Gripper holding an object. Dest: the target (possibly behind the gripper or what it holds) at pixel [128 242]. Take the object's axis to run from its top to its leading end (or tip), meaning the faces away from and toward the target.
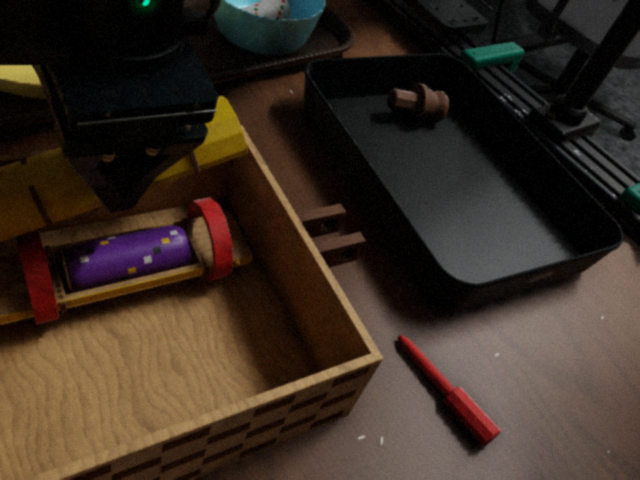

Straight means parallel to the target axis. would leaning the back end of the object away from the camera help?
yes

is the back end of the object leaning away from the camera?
no

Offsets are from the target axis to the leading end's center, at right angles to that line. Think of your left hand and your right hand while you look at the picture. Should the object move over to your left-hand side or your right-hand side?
It should move over to the right-hand side.

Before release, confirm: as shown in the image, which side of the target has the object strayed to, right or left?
Left

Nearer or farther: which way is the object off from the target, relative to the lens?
Farther

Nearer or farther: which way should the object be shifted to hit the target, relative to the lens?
Nearer

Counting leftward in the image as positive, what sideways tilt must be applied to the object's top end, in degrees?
-13°

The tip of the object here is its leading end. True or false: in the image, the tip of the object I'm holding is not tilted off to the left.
True
